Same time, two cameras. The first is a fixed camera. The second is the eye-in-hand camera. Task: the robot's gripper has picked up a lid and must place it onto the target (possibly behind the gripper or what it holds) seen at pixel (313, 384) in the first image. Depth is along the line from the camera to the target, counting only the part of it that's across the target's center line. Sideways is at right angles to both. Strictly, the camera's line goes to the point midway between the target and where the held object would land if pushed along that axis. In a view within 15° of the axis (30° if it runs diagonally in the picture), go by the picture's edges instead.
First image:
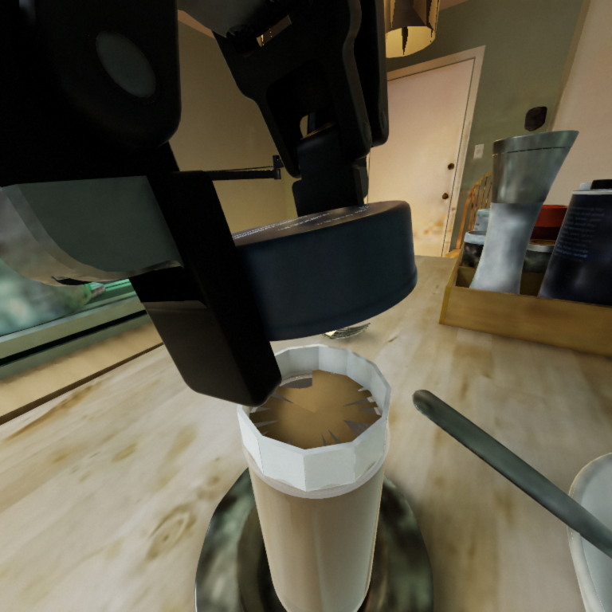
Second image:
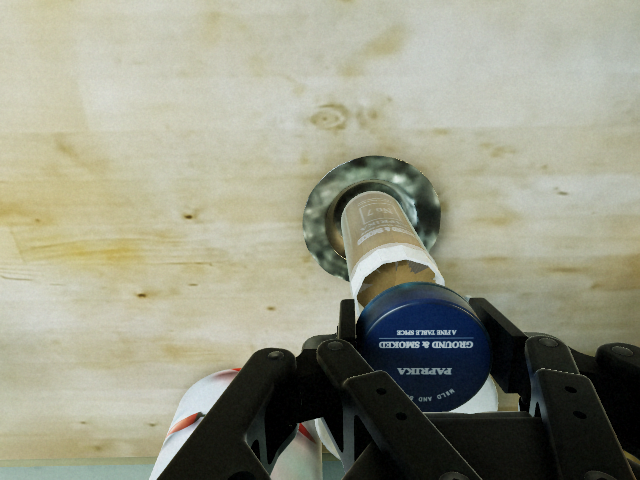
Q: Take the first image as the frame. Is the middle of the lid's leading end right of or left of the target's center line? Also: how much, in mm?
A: 0.4 mm left
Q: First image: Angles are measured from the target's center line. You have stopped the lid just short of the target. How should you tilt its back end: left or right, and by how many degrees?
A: Right, 9°
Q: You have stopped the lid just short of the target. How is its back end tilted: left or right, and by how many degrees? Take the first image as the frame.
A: Left, 9°
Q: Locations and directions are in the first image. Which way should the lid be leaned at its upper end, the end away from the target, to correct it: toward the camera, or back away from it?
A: Toward the camera
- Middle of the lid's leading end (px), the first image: (307, 288)
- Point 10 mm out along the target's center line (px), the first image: (312, 357)
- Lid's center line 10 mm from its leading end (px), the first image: (298, 249)
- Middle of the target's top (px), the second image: (399, 297)
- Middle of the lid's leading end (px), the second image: (416, 339)
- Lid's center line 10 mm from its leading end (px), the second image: (421, 352)
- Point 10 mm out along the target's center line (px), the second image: (404, 309)
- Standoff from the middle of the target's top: 31.1 mm
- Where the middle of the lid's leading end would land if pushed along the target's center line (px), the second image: (399, 297)
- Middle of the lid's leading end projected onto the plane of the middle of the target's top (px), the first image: (311, 384)
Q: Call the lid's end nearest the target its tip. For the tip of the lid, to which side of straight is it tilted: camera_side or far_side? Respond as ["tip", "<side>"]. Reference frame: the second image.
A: ["tip", "far_side"]
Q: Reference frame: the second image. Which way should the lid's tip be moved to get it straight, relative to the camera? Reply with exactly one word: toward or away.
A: toward
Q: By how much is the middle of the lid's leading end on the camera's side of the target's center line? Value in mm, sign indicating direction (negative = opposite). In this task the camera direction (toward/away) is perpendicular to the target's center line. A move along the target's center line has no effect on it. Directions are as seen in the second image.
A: +0.4
